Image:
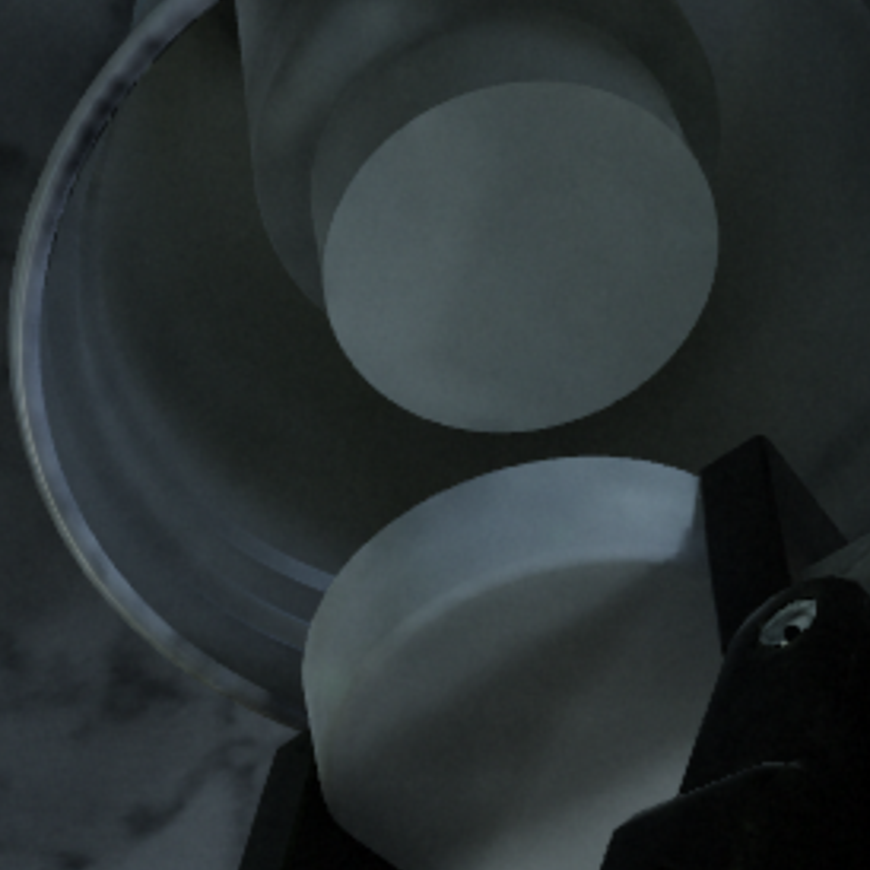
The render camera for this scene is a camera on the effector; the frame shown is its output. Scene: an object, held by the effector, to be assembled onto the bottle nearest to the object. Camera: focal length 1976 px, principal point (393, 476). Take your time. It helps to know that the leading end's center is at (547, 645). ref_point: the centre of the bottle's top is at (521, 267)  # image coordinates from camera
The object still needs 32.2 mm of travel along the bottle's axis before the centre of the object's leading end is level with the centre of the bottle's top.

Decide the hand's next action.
Swing the object's rear end 4° nearer to the camera, pivoting on its leading end. Shift the object 7.6 mm to the right and 21.4 mm nearer to the camera. Then slide it straight on.
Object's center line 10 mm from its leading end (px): (570, 722)
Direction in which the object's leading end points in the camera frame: [-0.15, -0.63, 0.76]
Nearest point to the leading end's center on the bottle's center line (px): (579, 450)
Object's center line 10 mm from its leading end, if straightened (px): (565, 718)
